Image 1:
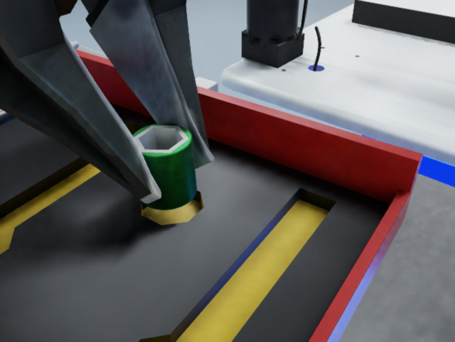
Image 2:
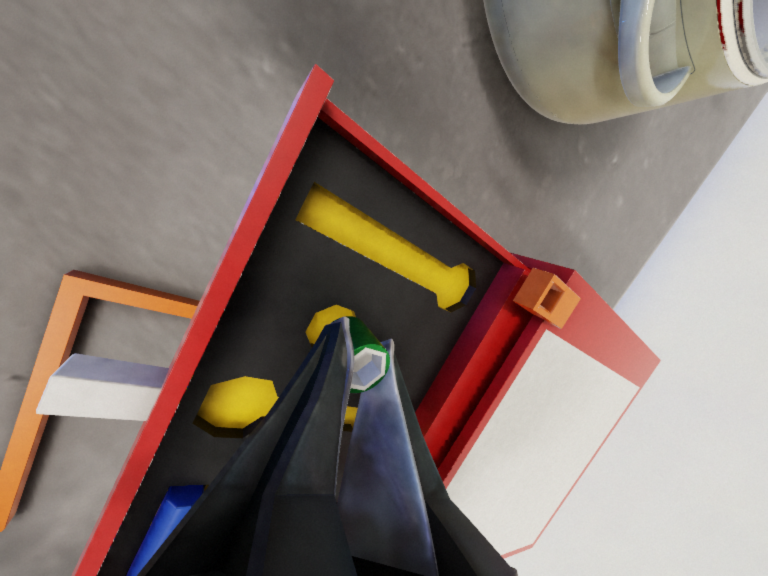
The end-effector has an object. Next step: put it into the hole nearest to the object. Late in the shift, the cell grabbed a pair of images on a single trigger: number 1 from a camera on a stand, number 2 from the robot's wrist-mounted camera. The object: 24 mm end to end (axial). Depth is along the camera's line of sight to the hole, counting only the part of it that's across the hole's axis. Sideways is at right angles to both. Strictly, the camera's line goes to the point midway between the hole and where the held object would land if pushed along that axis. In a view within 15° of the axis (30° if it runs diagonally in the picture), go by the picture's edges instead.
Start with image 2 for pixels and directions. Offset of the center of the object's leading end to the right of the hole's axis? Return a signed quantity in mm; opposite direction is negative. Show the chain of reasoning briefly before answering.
Leading end at (344, 337), hole at (333, 329)
Gap along the axis ≈ 8.1 mm
Pushed straight in, it lands at (339, 329)
Its miss has a component of 5.1 px to the right
Scale that way ≈ 2.15 px/mm
Offset = 5.1 / 2.15 = 2.4 mm
Answer: +2.4
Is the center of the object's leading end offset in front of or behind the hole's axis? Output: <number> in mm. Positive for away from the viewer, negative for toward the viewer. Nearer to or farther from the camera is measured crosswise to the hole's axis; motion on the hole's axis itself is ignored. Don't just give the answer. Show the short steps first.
Image 2: leading end at (344, 337), hole at (333, 329)
Image 1: leading end at (168, 191), hole at (172, 203)
Let g be the gap along the axis, d the offset away from image 2's camera, and s the offset to the right in image 2
s ≈ 2.4 mm
In image 2 it looks 5.6 mm out along the axis: 0.54 g + 0.84 d - 0.01 s = 5.6
In image 1 it looks 4.6 mm out along the axis: 0.77 g - 0.12 d - 0.62 s = 4.6
Solving: g = 8.1 mm, d = 1.5 mm
Answer: +1.5
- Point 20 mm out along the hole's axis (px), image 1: (167, 161)
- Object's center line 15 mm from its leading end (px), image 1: (163, 159)
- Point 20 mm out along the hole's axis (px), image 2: (346, 352)
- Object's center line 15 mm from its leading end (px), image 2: (356, 356)
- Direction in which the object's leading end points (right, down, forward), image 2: [-0.45, -0.36, 0.82]
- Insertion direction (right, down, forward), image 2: [-0.44, -0.33, 0.83]
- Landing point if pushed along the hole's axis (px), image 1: (170, 207)
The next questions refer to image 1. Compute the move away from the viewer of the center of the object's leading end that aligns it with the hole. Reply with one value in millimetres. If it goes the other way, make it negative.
+2.6
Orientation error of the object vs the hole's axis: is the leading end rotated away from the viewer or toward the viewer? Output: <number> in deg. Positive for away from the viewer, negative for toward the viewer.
+1
